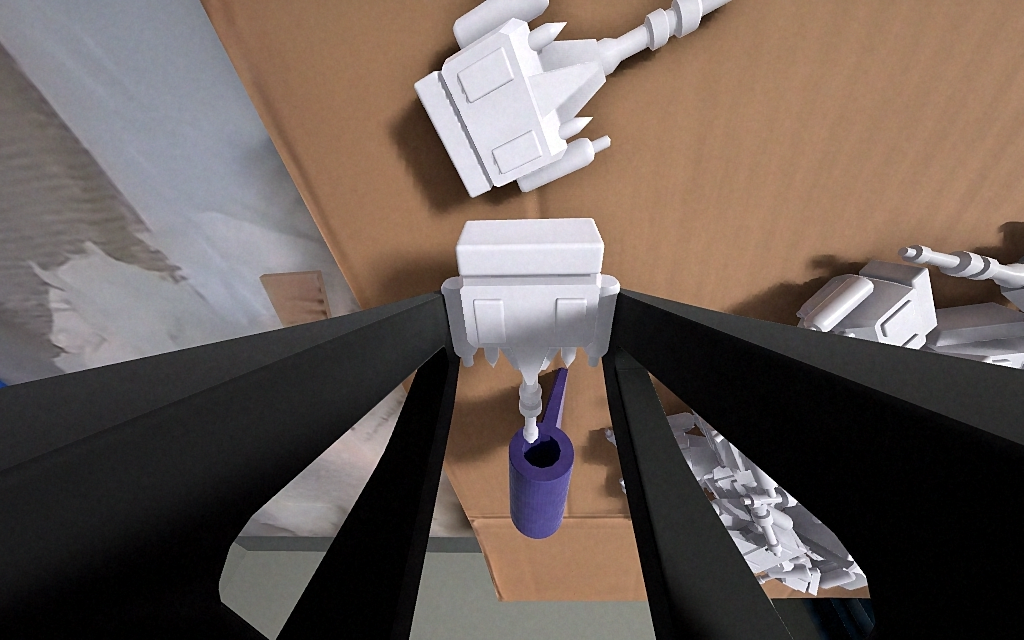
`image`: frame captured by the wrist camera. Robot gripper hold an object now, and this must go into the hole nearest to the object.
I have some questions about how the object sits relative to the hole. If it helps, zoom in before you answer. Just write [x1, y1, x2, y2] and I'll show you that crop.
[450, 360, 590, 500]
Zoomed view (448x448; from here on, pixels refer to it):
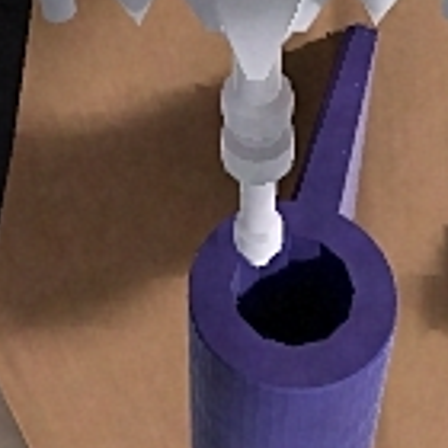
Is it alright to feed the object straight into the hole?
Not yet. Shift the object 0.34 cm right. Then slide it straight in.
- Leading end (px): (258, 255)
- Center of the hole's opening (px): (292, 287)
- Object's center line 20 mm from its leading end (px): (257, 112)
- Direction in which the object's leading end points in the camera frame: [0.04, 0.80, 0.60]
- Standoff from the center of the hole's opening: 0.43 cm
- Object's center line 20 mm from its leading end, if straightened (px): (265, 113)
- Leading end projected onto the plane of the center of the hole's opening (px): (257, 282)
